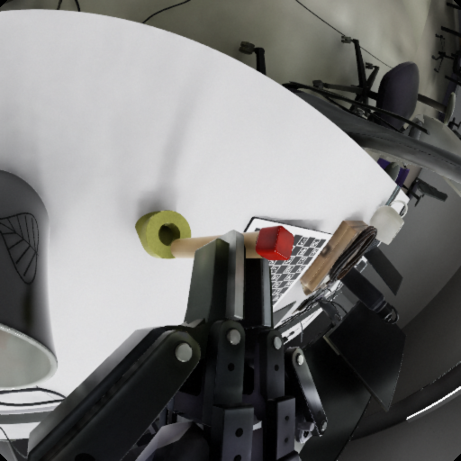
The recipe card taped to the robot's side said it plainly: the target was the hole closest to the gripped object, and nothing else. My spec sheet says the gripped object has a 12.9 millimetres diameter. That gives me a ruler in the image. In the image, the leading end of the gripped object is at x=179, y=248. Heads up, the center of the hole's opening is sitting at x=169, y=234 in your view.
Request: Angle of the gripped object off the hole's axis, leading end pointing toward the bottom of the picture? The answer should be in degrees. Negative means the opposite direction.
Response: -2

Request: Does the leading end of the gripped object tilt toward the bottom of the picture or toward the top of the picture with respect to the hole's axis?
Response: Up

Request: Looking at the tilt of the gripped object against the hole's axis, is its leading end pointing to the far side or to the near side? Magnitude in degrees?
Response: Near side, 5°

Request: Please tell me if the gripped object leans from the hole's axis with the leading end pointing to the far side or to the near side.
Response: Near side

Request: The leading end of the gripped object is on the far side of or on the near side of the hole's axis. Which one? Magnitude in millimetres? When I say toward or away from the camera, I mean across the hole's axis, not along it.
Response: Far side, 2 mm

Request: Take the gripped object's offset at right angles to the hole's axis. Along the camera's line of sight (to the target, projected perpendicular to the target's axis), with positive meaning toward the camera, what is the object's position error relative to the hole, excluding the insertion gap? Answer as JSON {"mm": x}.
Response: {"mm": -2}

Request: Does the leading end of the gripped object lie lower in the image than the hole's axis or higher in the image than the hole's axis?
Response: Lower

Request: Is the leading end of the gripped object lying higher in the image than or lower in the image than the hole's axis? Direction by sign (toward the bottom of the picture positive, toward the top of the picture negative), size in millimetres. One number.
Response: +11

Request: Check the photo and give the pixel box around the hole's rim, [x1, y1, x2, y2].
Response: [158, 222, 180, 246]

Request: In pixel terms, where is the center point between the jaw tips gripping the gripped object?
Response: x=235, y=244

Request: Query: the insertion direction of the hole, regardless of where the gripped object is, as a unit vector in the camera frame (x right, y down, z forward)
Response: [-0.57, 0.10, 0.81]

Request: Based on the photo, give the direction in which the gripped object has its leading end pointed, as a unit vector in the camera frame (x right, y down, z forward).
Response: [-0.65, 0.09, 0.76]

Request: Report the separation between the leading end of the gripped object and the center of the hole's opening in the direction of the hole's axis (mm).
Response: 8 mm

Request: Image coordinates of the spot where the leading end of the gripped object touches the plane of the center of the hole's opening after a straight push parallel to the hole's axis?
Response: x=174, y=249

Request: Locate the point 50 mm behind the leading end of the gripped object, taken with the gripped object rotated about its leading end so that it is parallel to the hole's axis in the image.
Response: x=218, y=245
